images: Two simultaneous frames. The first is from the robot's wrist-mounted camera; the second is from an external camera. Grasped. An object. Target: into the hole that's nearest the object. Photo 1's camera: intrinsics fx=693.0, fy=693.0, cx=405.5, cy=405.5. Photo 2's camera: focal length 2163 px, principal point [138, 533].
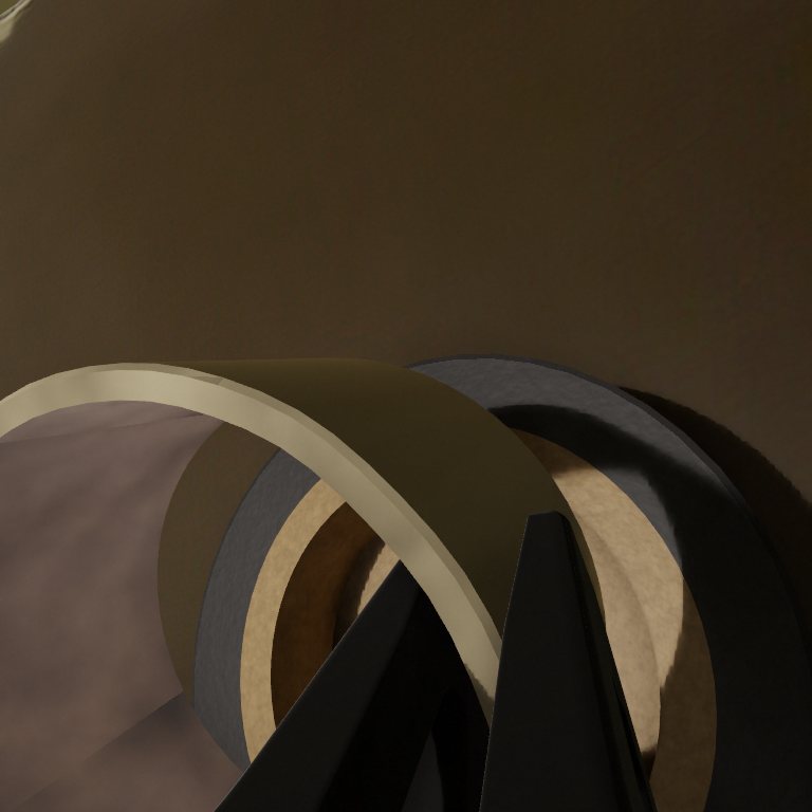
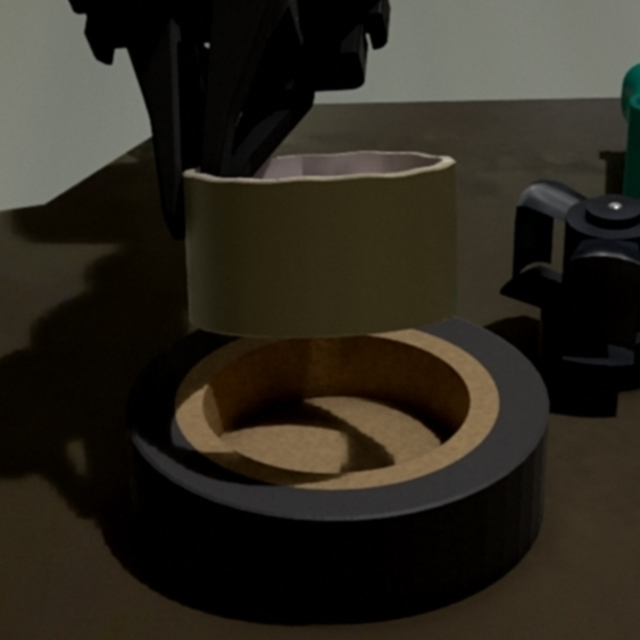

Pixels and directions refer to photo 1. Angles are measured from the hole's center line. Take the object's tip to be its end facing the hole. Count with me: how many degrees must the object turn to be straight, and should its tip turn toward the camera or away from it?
3.7 degrees, toward the camera.

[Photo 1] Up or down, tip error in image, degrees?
Up 19.8°

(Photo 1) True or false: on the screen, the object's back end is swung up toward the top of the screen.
False

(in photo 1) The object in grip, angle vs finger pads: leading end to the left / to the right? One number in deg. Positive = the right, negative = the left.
1.0
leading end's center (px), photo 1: [343, 612]
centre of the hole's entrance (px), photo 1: [438, 670]
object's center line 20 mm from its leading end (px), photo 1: [280, 662]
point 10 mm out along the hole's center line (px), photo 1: [416, 674]
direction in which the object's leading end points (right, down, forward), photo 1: [0.36, -0.08, 0.93]
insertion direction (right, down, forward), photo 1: [0.47, 0.24, 0.85]
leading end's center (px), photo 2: [322, 315]
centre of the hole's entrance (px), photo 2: [335, 399]
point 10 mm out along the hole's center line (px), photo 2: [335, 373]
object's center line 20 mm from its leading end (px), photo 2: [321, 252]
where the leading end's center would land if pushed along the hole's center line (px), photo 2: [324, 418]
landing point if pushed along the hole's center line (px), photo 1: [442, 610]
